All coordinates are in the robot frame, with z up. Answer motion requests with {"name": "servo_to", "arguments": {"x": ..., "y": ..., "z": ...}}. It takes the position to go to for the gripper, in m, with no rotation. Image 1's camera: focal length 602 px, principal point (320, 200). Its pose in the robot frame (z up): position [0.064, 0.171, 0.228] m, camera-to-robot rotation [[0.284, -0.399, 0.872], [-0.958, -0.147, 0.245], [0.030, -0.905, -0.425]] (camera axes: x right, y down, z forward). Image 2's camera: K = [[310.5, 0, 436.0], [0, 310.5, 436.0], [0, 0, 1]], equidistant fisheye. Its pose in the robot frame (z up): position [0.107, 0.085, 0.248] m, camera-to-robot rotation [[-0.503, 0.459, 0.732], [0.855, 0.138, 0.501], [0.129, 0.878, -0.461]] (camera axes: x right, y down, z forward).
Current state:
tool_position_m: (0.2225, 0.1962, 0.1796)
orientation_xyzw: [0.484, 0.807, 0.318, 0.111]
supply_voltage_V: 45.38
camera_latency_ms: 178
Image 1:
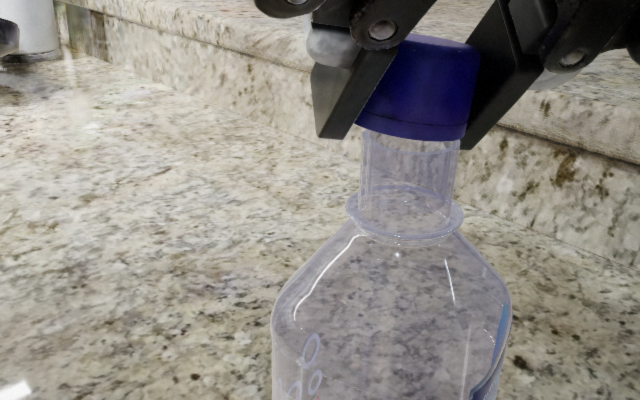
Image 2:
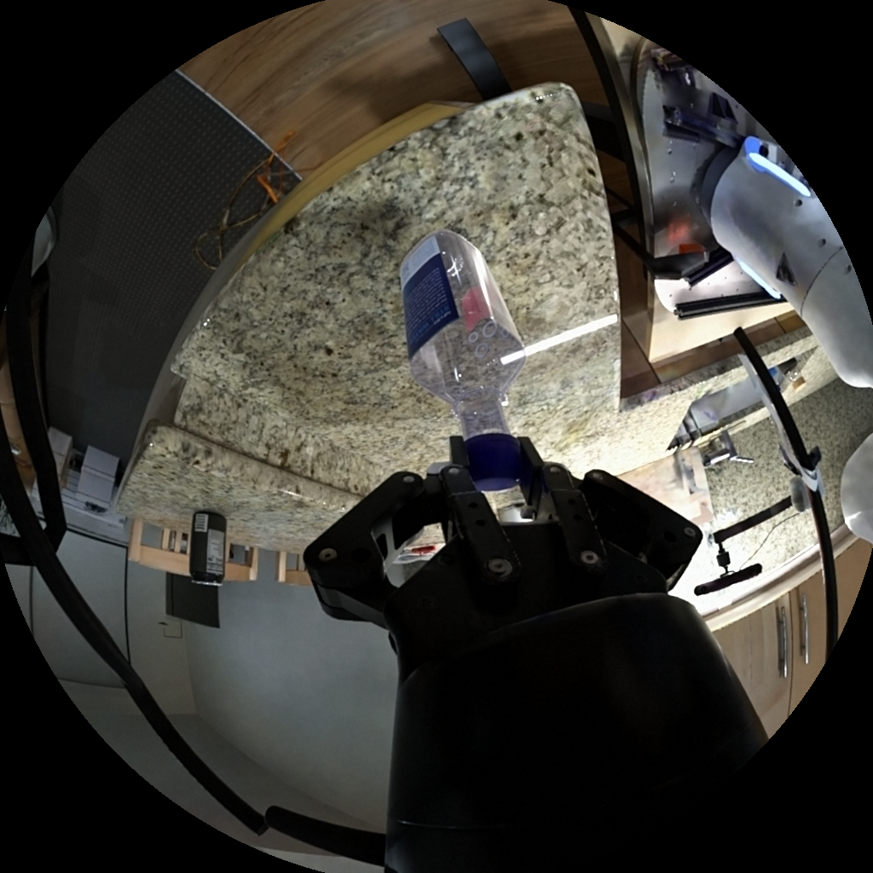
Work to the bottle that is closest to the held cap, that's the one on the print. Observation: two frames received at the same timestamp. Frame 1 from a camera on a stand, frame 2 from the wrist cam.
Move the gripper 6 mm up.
{"name": "servo_to", "arguments": {"x": 0.2225, "y": 0.1962, "z": 0.1856}}
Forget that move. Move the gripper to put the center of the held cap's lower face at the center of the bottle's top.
{"name": "servo_to", "arguments": {"x": 0.2210, "y": 0.1939, "z": 0.1768}}
